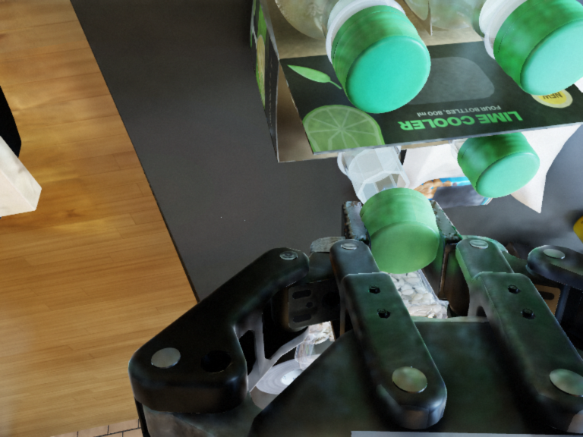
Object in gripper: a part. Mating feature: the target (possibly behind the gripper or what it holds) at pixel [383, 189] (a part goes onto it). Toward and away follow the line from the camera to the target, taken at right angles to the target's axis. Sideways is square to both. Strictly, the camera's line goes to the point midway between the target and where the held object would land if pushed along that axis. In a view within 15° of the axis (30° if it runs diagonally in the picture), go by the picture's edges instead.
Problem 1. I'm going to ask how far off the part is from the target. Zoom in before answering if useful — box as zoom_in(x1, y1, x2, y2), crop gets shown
zoom_in(290, 140, 460, 310)
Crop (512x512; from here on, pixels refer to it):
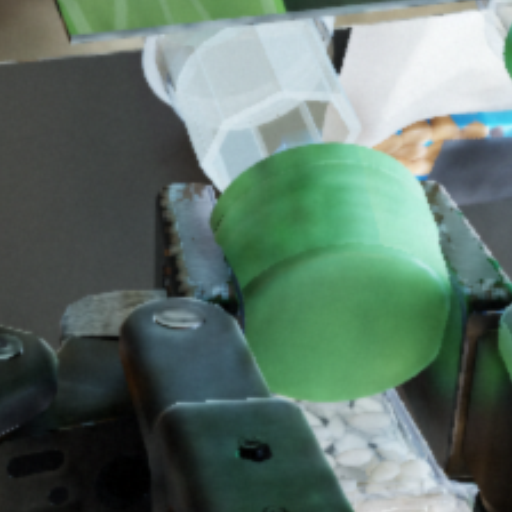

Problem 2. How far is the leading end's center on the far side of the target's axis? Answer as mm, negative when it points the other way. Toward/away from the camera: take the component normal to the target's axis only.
0

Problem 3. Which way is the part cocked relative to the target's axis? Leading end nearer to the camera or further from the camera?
further

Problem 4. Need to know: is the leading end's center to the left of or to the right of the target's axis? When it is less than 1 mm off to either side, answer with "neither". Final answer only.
neither

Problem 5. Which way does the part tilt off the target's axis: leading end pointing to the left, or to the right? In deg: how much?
right, 7 deg

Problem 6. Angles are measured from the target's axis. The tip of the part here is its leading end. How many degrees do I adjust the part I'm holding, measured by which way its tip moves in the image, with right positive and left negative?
-7°
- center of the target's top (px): (281, 147)
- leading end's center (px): (316, 227)
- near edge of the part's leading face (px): (286, 148)
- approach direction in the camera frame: [-0.17, -0.76, 0.63]
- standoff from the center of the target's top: 14 mm
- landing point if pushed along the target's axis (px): (281, 144)
